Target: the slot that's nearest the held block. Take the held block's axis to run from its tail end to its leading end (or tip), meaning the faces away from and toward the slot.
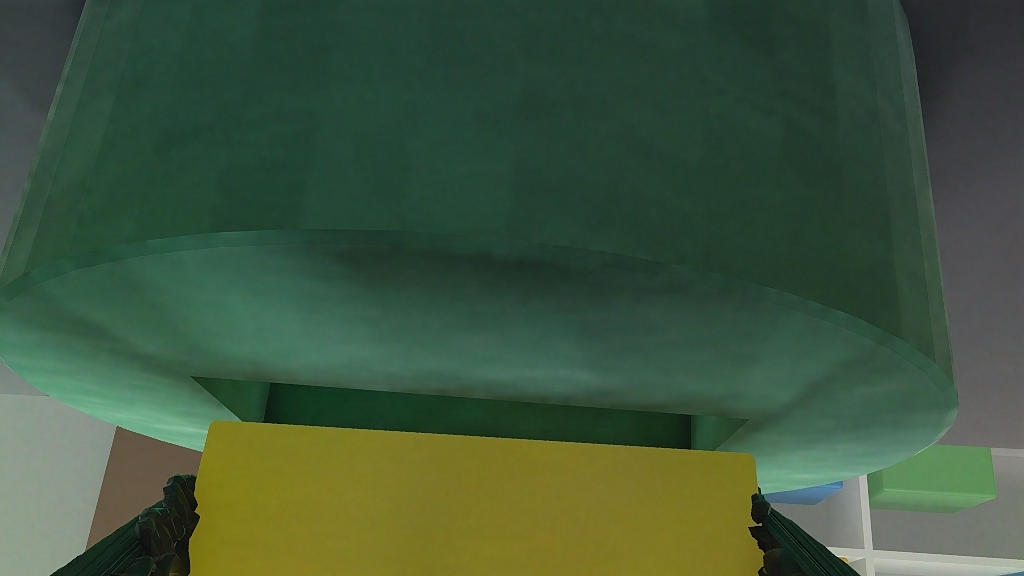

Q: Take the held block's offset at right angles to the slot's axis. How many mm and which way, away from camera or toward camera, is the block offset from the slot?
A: 0.8 mm away from the camera.

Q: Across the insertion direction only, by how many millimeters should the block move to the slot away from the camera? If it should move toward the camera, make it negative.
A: -0.8 mm

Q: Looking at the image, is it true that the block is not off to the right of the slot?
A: No

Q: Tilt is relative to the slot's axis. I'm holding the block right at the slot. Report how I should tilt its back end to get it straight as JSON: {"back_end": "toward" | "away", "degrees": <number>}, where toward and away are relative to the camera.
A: {"back_end": "away", "degrees": 9}

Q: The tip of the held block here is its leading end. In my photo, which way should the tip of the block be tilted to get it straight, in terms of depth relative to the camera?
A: Toward the camera

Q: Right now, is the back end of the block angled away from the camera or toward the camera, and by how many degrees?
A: Toward the camera, 9 degrees
